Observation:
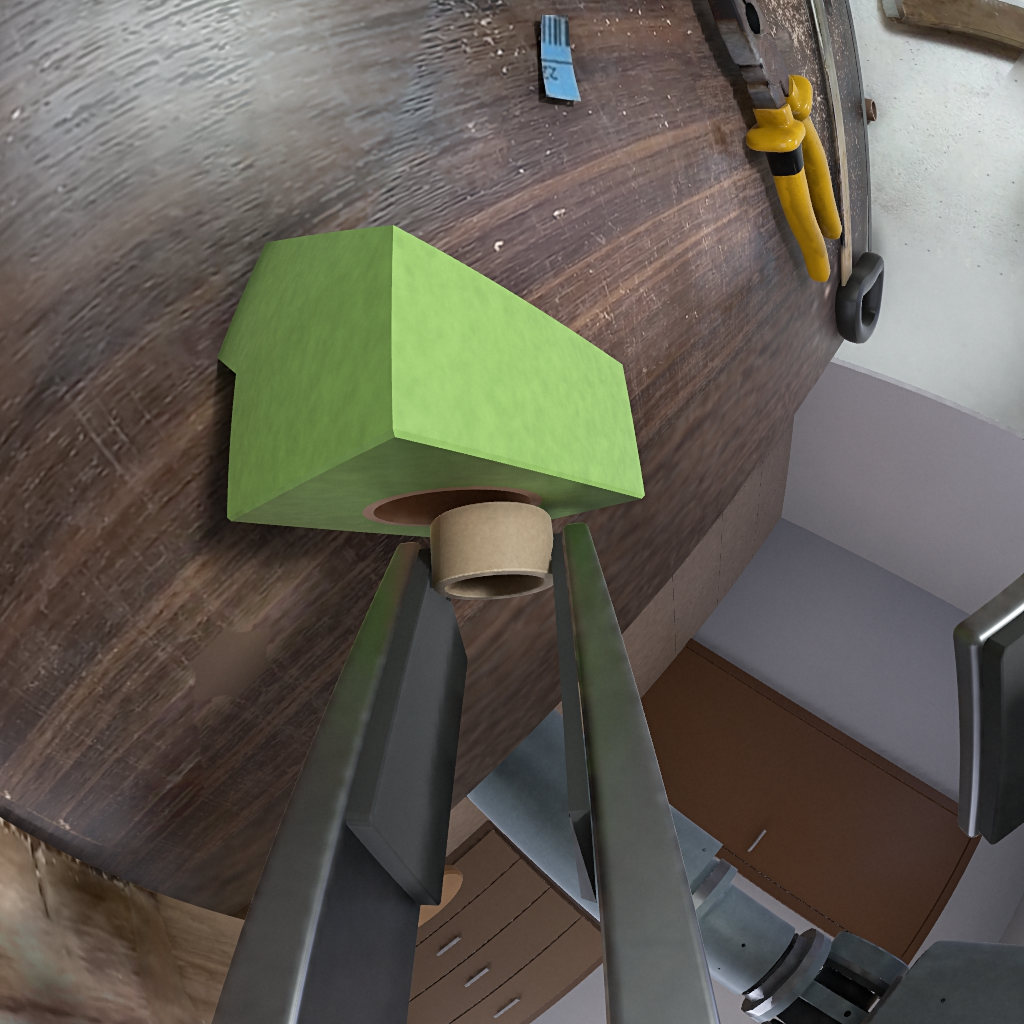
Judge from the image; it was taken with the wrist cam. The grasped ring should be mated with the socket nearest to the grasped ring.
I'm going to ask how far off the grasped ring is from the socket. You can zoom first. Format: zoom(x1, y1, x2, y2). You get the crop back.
zoom(230, 380, 650, 800)
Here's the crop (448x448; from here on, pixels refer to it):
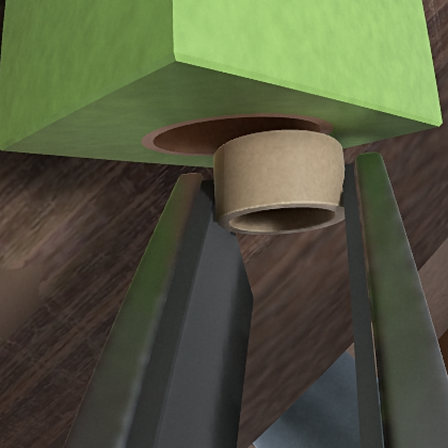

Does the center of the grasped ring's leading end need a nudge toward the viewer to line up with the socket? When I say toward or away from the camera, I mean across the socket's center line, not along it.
Yes

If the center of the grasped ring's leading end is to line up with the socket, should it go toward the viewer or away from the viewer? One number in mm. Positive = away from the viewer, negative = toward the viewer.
-3.9

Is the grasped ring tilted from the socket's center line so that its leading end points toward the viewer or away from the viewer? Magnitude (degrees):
Away, 10°

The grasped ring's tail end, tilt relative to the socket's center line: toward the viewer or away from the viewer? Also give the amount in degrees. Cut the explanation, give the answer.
Toward, 10°

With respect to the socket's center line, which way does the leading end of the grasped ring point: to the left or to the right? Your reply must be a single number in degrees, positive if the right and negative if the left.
1

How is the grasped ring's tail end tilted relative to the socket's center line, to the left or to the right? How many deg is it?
Left, 1°

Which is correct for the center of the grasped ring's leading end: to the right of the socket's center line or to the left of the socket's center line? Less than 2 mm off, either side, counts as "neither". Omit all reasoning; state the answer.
Right

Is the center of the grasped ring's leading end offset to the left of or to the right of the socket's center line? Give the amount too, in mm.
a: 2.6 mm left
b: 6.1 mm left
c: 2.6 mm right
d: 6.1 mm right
d

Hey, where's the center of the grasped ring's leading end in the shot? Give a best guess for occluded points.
[277, 153]

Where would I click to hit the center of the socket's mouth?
[237, 138]

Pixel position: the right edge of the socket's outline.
[321, 131]

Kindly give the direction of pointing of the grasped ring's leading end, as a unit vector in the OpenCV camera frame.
[-0.09, -0.93, 0.35]

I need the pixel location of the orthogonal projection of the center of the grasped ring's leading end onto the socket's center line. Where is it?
[238, 152]

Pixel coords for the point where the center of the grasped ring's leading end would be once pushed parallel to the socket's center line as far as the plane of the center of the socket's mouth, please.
[276, 139]
